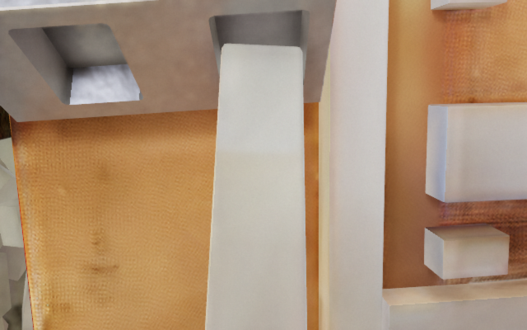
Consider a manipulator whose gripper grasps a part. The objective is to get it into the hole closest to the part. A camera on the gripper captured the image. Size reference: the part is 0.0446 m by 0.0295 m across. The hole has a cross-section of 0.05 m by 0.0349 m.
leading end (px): (259, 76)
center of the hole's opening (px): (261, 57)
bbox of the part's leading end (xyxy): [222, 41, 302, 104]
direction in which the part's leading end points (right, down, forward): [0.02, -0.93, 0.38]
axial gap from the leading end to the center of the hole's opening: 1.7 mm
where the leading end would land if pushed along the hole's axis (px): (259, 72)

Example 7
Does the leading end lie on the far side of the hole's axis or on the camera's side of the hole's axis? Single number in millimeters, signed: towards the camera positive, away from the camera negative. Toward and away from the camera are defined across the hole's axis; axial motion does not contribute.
-10.3

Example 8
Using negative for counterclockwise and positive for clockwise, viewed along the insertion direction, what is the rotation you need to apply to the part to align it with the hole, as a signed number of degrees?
-5°

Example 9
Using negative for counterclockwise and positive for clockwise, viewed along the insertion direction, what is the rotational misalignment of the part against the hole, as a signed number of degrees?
+5°

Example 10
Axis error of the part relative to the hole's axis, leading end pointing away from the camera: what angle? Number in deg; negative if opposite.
-1

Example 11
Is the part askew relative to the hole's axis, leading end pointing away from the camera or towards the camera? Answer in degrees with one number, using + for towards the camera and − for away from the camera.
1

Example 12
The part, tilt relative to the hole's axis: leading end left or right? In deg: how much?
4 degrees right

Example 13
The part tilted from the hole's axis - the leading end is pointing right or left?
right

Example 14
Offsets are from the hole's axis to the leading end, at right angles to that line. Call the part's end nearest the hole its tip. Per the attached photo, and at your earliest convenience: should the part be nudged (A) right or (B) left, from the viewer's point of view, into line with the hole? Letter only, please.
A

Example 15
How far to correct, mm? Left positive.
-1.1 mm
